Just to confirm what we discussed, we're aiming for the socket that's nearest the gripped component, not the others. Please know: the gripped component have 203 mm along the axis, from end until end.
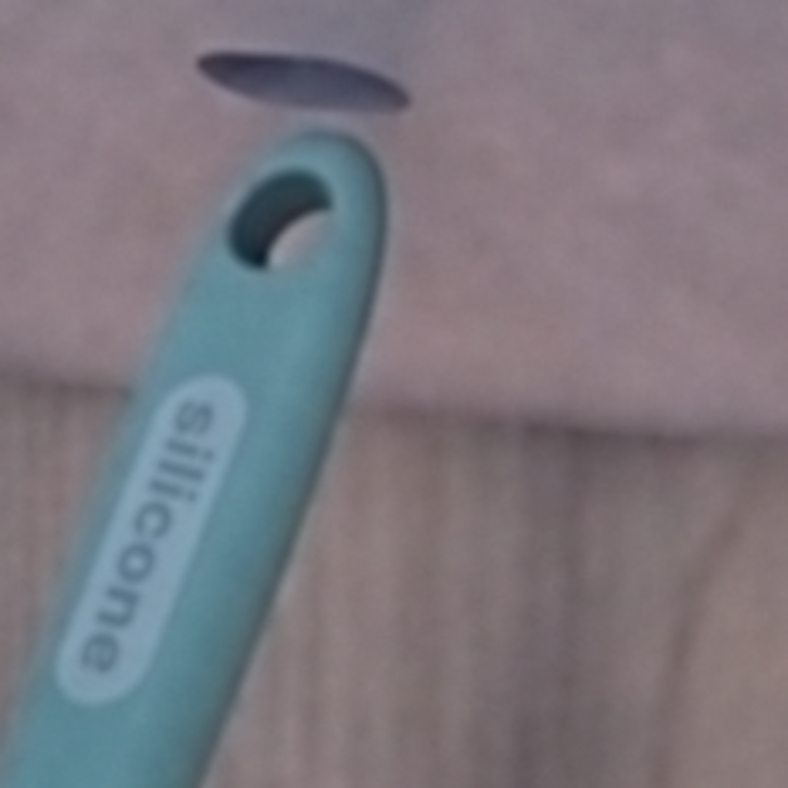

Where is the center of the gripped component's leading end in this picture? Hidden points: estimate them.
(337, 136)
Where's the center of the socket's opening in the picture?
(304, 82)
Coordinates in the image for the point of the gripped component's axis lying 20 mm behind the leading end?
(239, 400)
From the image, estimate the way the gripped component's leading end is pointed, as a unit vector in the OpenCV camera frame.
[0.32, -0.86, 0.40]
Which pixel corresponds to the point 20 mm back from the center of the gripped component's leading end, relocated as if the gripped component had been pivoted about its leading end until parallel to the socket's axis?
(255, 413)
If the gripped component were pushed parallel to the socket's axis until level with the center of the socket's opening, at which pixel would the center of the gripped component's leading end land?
(348, 101)
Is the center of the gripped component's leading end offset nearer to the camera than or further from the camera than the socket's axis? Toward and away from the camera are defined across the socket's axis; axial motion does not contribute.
Further
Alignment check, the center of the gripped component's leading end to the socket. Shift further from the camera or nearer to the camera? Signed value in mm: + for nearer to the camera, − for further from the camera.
1.1
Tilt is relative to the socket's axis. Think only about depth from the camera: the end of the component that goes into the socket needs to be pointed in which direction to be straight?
Toward the camera
